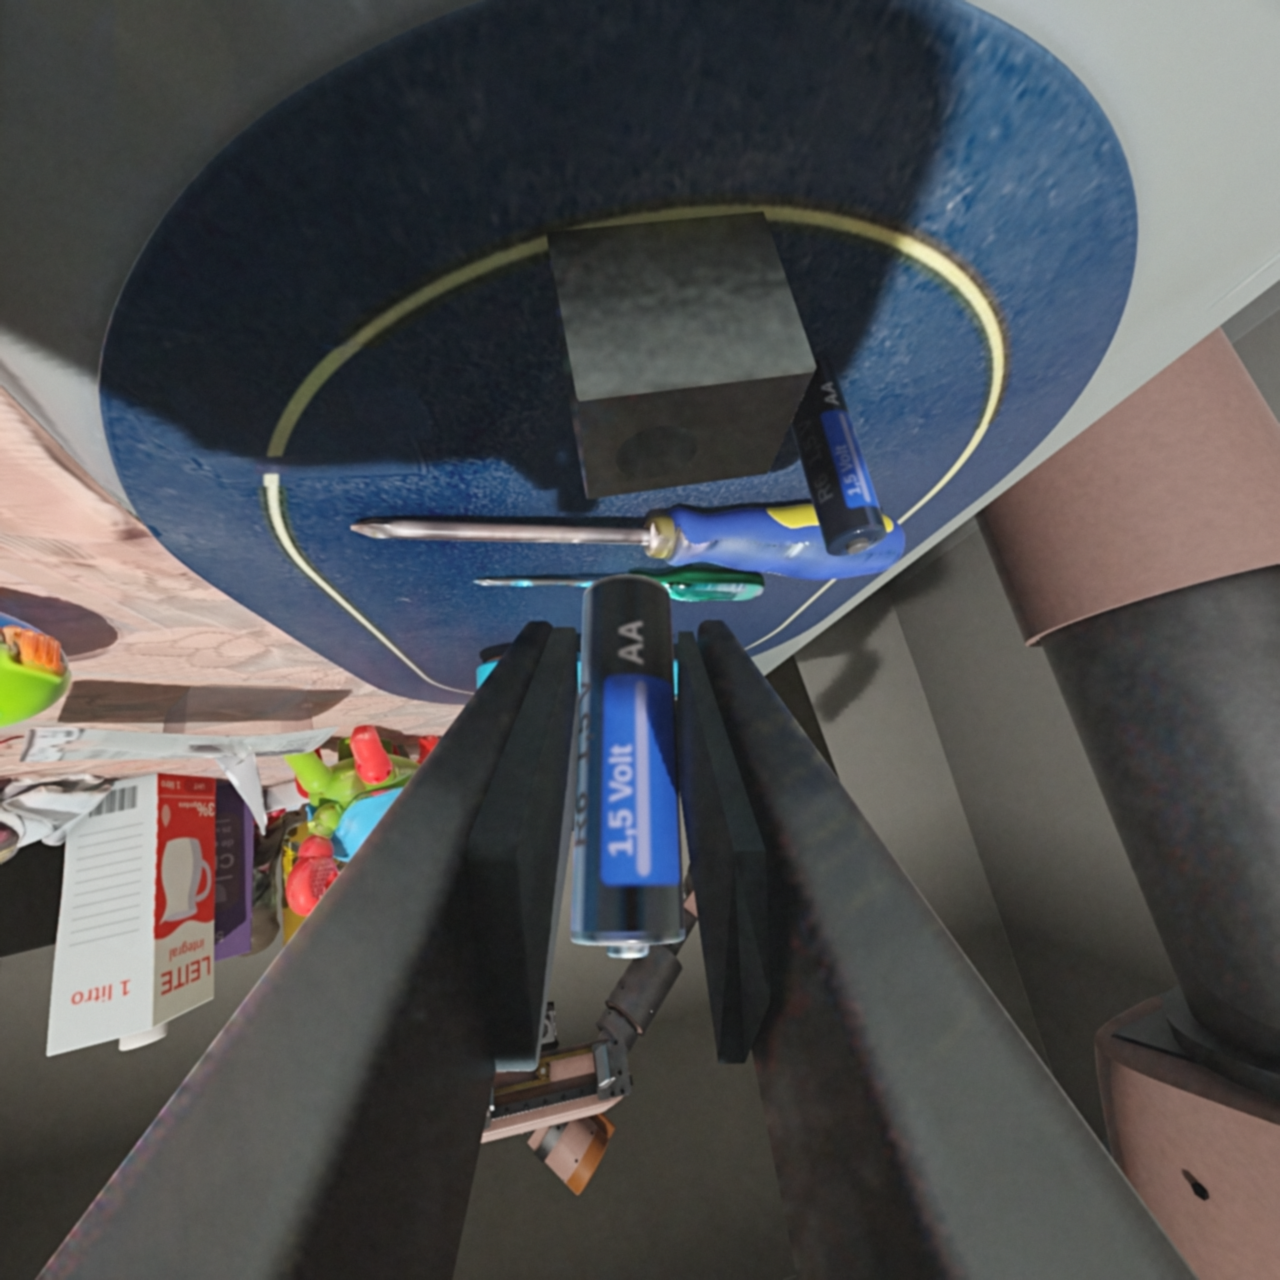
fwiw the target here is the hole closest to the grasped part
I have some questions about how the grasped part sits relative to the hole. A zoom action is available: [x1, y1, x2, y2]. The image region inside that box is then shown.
[240, 370, 940, 1070]
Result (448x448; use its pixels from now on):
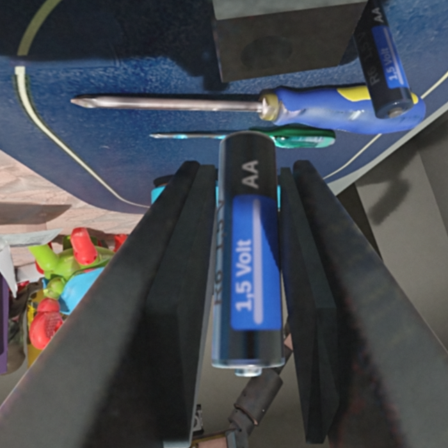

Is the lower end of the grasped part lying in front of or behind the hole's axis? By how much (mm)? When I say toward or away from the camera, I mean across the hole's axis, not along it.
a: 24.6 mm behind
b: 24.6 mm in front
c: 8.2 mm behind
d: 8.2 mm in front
d

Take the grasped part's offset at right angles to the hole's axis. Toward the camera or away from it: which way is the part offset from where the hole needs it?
Toward

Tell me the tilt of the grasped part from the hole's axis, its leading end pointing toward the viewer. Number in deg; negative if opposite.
-10
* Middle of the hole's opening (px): [266, 53]
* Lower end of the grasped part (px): [247, 144]
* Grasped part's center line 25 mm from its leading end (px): [248, 242]
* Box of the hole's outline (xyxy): [240, 35, 293, 69]
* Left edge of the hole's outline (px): [240, 59]
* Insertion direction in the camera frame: [-0.18, -0.94, 0.28]
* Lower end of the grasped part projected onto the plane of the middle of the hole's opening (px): [228, 44]
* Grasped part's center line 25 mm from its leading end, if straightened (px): [266, 243]
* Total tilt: 14°
